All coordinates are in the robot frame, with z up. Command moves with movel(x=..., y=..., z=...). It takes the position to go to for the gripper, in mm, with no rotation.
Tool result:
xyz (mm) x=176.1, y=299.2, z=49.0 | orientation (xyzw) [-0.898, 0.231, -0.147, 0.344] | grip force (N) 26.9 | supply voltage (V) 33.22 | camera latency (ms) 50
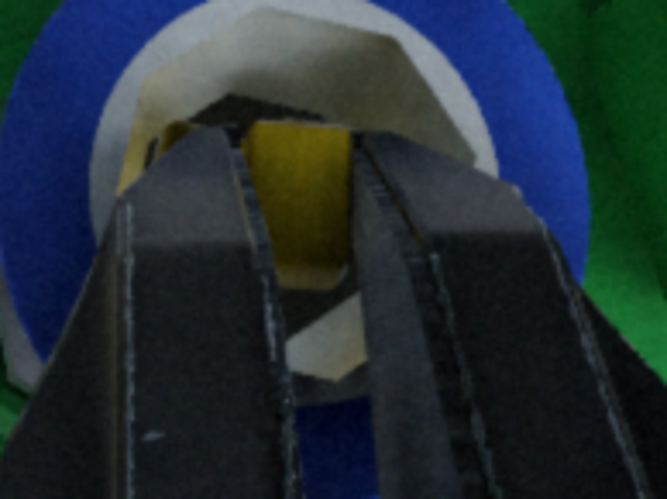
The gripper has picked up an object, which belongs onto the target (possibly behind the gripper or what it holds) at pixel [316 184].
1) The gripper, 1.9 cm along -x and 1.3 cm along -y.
movel(x=157.1, y=286.2, z=49.0)
